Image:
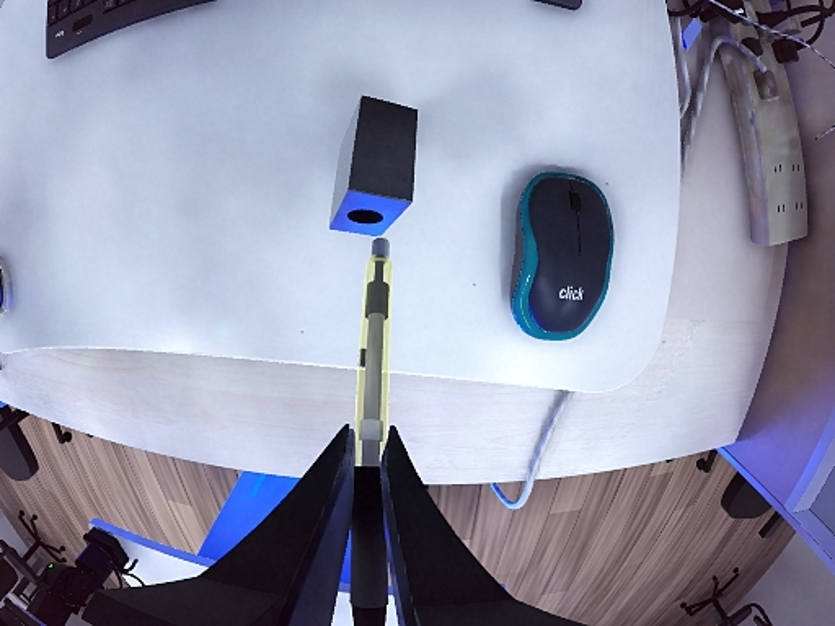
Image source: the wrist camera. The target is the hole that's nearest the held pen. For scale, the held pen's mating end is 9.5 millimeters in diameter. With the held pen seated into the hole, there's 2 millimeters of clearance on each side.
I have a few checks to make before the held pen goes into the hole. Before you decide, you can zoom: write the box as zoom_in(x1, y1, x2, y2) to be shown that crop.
zoom_in(300, 160, 470, 330)
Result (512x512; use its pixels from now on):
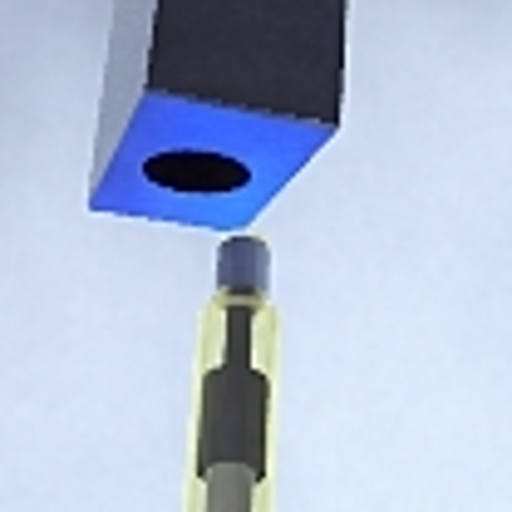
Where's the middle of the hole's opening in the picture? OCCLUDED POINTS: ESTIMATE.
(196, 172)
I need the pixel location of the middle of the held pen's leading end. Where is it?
(244, 242)
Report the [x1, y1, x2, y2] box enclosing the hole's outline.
[141, 149, 251, 194]
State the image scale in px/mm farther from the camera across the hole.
3.2
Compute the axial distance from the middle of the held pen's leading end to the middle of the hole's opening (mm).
9.2
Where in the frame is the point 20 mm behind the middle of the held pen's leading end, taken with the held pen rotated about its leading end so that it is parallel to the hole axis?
(234, 404)
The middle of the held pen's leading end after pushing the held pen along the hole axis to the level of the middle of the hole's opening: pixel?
(250, 173)
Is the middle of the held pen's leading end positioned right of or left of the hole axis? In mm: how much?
6.6 mm right
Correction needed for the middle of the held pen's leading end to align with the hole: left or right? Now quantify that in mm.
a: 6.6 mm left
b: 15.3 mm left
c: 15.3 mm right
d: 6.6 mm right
a
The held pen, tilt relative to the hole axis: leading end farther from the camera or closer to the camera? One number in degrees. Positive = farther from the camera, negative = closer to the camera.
18
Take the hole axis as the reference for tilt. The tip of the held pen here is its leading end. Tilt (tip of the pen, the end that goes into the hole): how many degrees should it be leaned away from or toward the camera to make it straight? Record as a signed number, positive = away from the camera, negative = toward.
-18°
